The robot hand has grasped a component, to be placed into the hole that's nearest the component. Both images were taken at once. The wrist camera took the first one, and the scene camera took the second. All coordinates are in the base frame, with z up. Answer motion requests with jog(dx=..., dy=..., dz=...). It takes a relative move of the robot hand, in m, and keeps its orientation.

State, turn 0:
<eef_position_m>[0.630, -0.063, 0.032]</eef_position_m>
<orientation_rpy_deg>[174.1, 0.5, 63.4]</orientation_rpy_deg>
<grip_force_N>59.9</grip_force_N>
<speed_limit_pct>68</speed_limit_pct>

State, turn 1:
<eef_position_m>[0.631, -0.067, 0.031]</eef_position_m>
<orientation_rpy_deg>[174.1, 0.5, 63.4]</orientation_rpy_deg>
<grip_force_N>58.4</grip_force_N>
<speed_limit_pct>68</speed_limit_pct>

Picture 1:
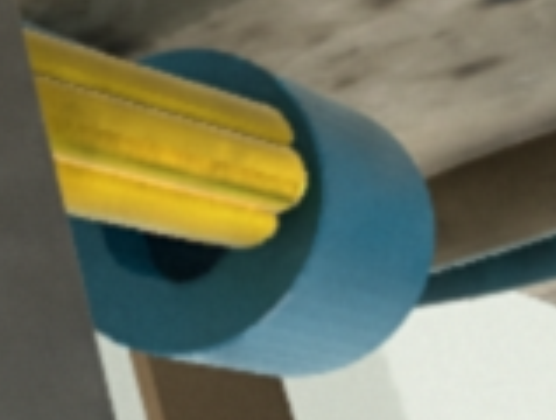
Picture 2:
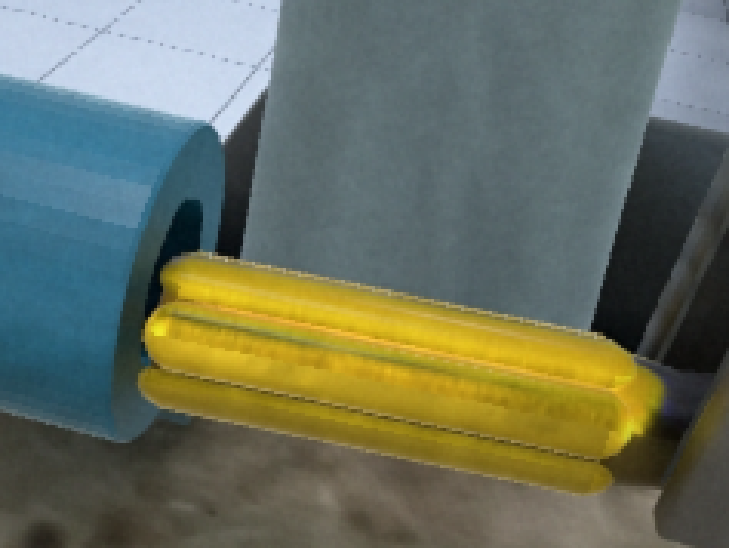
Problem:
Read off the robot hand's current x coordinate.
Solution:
0.631 m
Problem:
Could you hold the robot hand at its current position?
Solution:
jog(dx=0.000, dy=0.000, dz=0.000)
